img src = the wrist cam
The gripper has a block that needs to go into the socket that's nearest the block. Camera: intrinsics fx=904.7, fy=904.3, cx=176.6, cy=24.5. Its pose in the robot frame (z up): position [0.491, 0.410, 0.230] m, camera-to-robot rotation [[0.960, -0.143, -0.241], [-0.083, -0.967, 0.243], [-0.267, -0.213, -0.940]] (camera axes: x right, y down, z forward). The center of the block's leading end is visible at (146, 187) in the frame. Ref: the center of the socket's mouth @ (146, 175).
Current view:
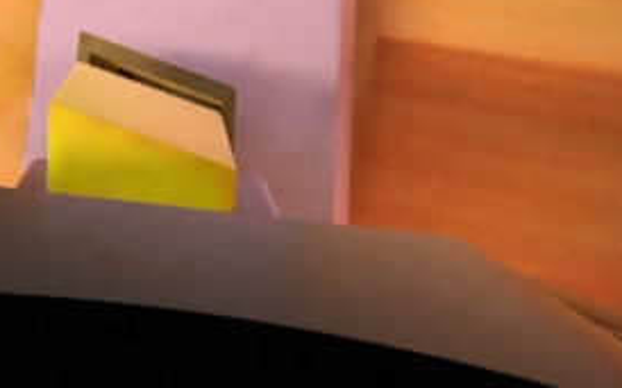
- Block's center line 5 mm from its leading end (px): (145, 195)
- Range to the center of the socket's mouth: 18.4 cm
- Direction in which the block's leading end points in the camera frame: [-0.01, -0.11, 0.99]
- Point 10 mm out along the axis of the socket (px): (130, 172)
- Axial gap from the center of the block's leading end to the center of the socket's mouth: 11.3 mm
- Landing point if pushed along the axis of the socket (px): (163, 190)
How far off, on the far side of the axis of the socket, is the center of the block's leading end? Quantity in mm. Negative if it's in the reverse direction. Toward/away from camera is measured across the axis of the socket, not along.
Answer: -4.0
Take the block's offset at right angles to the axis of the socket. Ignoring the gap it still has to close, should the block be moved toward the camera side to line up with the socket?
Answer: No
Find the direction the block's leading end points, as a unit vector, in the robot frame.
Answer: [-0.23, 0.35, -0.91]
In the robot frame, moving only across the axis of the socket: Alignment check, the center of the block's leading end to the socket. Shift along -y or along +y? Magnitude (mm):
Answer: 3.2 mm +y
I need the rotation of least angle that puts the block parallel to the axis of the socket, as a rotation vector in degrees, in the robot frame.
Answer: [-20, -14, 0]
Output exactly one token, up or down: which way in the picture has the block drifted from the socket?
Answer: down
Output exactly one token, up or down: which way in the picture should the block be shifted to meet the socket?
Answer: up
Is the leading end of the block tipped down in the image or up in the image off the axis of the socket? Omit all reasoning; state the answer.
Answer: Up
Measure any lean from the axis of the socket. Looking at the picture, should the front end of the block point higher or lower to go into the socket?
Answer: lower
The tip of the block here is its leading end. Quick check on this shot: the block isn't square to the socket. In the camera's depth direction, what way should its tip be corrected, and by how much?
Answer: Toward the camera, 19°
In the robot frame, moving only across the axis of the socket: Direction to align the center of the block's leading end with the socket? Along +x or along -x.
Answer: -x
